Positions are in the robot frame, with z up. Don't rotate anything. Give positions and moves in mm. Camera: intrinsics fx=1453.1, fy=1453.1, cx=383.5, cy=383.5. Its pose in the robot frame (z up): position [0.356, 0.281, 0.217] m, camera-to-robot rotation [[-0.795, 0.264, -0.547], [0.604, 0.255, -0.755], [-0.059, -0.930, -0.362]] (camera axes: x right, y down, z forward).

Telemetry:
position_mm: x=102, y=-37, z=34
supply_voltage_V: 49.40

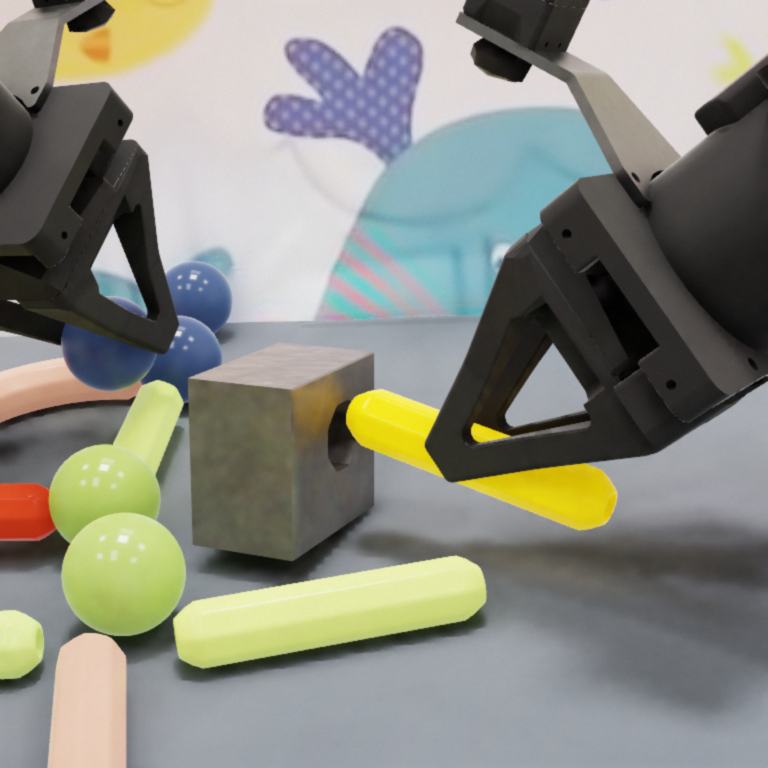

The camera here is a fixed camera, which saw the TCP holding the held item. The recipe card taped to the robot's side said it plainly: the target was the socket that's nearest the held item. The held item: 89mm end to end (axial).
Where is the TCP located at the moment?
x=102, y=-37, z=34

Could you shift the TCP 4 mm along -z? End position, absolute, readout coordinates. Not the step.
x=102, y=-37, z=30

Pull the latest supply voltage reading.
49.40 V

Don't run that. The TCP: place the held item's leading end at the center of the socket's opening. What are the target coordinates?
x=105, y=-40, z=26
